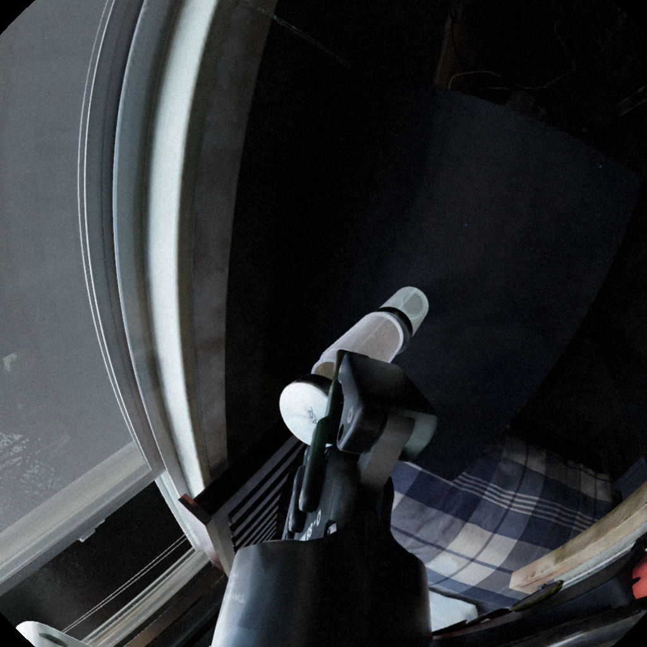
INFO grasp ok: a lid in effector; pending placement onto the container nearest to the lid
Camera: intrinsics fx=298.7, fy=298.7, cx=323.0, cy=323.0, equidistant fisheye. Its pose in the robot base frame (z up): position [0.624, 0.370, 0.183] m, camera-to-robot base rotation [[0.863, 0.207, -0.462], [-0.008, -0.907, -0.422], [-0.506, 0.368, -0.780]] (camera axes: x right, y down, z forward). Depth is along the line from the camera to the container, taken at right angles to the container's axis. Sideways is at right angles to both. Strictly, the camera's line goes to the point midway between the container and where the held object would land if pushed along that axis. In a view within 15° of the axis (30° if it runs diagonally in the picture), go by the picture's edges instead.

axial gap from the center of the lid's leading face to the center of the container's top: 24.0 mm
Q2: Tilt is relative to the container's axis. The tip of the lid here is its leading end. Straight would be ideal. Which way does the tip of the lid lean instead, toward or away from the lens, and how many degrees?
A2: Away from the lens, 5°
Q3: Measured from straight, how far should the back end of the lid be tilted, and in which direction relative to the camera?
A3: 5°, away from the camera
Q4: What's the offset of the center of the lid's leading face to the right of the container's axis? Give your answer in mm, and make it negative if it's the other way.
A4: 3.0
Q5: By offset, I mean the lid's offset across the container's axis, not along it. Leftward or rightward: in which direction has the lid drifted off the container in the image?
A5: Rightward
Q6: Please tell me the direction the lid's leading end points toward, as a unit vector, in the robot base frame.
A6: [0.02, -0.12, -0.99]
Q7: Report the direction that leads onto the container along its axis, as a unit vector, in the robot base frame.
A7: [0.00, 0.00, -1.00]
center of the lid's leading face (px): [321, 406]
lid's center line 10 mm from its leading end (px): [312, 414]
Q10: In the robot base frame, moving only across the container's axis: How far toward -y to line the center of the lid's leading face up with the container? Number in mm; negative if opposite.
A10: -0.1
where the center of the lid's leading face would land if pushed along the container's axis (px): [339, 385]
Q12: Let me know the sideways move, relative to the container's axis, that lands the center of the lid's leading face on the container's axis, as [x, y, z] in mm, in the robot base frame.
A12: [-3.5, 0.1, 0.0]
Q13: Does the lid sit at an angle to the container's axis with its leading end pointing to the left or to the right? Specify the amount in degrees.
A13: right, 4°
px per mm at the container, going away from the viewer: 1.1
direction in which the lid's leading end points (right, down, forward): [0.52, -0.26, 0.82]
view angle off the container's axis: 45°
